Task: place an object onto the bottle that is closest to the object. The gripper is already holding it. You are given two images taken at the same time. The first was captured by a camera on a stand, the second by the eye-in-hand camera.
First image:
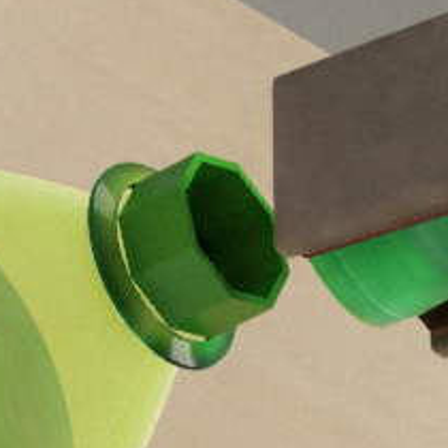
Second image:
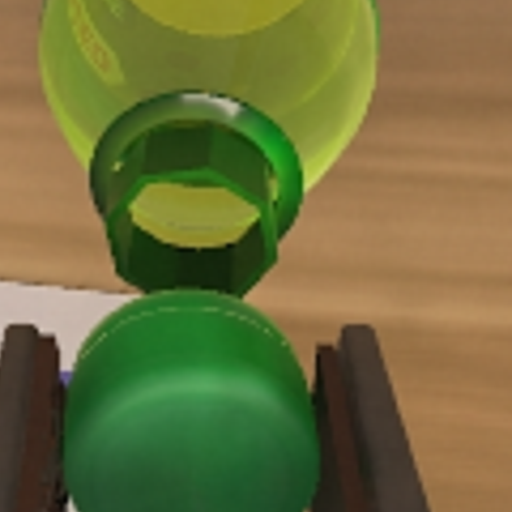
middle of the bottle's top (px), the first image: [234, 229]
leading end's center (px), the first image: [341, 234]
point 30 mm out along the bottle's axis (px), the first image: [399, 146]
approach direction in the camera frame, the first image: [-0.75, 0.39, 0.53]
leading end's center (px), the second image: [186, 386]
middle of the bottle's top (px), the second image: [190, 241]
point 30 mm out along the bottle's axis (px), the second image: [176, 408]
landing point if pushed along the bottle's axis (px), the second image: [193, 290]
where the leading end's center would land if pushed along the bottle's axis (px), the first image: [243, 283]
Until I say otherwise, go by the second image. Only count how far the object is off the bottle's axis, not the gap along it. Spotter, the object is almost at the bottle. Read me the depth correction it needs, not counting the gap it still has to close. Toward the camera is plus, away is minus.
+8.6 mm
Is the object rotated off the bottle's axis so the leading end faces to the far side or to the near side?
far side
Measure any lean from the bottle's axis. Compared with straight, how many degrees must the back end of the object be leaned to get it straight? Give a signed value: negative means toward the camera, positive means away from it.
+5°
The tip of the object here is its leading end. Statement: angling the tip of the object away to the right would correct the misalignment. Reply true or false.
true
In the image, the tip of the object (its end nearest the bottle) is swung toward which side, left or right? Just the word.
left
